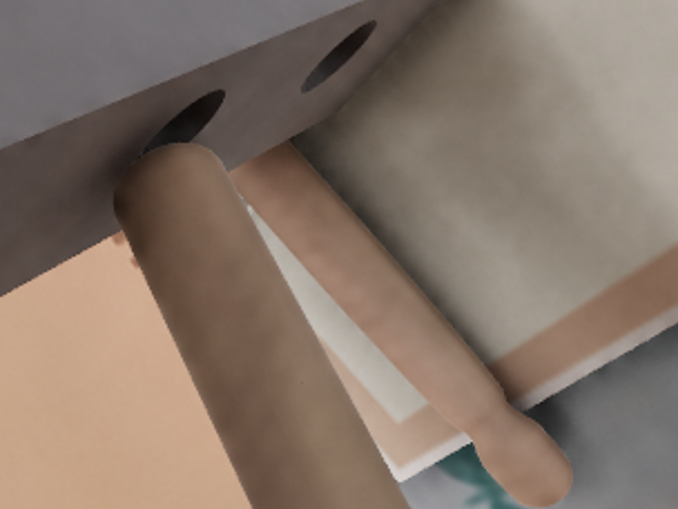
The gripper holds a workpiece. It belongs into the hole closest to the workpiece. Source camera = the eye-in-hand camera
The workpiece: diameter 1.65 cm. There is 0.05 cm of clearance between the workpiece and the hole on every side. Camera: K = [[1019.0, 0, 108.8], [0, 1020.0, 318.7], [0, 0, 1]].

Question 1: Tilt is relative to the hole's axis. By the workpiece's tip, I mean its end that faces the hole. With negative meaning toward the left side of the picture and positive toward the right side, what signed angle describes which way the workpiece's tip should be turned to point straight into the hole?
-11°
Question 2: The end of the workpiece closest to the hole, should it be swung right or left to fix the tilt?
It should be swung left.
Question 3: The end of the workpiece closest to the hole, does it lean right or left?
It leans right.
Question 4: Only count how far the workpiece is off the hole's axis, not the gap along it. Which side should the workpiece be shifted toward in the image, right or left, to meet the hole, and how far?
Right, 5.6 mm
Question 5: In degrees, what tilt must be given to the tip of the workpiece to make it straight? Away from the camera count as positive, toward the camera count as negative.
-22°
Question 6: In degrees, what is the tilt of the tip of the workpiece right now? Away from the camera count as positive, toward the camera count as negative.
+22°
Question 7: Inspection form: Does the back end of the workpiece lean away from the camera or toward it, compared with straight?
The back end leans 22° toward the camera.
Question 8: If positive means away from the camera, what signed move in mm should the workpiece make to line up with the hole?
+4.9 mm
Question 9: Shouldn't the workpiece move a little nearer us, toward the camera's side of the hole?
No
